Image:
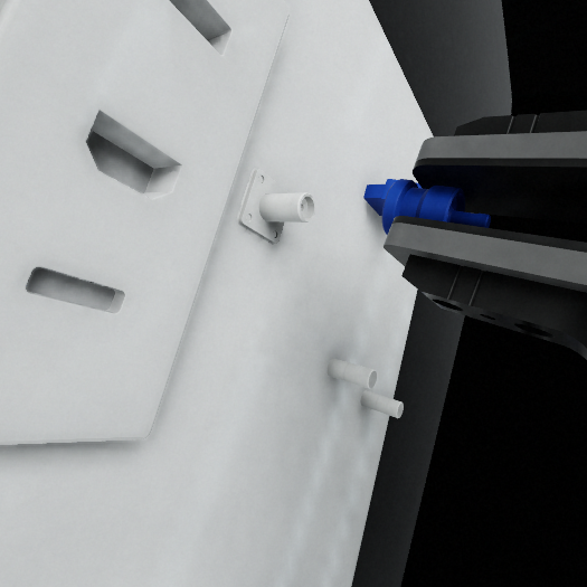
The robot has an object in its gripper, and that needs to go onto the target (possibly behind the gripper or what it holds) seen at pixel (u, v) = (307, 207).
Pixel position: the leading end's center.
(395, 208)

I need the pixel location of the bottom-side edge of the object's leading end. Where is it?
(390, 236)

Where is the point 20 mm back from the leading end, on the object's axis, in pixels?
(480, 222)

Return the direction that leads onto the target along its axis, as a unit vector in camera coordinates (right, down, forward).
[-0.79, -0.11, 0.60]

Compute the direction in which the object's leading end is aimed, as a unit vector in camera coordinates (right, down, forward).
[-0.78, -0.25, 0.58]

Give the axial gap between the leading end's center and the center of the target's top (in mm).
25 mm

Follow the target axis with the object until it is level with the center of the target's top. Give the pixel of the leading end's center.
(312, 208)

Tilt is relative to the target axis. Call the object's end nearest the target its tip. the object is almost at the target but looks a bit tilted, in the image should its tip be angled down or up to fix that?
its tip should be angled down.

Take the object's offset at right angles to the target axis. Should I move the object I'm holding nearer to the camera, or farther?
I should move it nearer.
